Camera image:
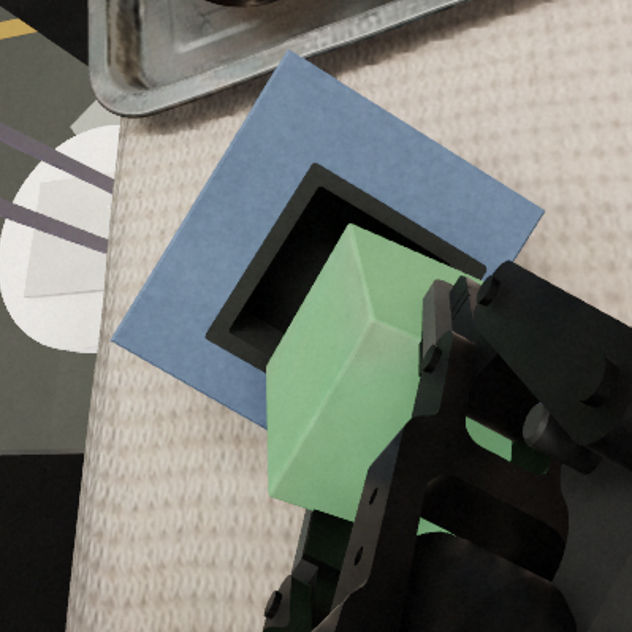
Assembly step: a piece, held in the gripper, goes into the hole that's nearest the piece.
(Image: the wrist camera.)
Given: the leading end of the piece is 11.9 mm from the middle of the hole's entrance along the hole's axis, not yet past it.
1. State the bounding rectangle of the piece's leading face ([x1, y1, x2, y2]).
[265, 219, 504, 423]

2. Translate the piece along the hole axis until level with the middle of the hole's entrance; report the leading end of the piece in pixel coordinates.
(381, 317)

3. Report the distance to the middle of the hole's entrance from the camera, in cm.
21.8 cm

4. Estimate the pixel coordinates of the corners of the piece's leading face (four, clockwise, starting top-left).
(348, 219), (504, 289), (416, 423), (265, 366)

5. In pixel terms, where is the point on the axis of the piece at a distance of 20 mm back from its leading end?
(395, 370)

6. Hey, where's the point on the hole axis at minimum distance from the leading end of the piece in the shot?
(348, 312)

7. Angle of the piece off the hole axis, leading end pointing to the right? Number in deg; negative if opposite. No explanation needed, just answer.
-3

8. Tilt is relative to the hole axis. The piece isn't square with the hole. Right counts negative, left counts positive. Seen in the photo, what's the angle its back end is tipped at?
-3°

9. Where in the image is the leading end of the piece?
(384, 328)

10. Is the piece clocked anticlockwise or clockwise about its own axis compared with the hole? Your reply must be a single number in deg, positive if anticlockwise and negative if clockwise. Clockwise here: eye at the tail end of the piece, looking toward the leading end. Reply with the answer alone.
+5

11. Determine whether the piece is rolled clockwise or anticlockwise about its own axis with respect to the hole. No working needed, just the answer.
anticlockwise

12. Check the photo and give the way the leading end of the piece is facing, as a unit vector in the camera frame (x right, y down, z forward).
[-0.12, -0.36, 0.93]

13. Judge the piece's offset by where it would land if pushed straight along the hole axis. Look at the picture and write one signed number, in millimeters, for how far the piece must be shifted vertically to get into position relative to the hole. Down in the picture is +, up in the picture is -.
-4.8 mm

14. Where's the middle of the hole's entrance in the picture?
(347, 302)

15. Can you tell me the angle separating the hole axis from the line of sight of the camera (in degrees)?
14

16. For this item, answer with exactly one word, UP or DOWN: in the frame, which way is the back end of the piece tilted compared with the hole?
DOWN

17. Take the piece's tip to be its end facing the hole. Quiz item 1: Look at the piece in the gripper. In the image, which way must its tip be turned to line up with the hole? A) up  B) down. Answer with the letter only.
B

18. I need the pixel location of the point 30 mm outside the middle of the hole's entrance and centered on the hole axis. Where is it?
(351, 329)

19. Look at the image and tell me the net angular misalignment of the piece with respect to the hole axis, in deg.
17
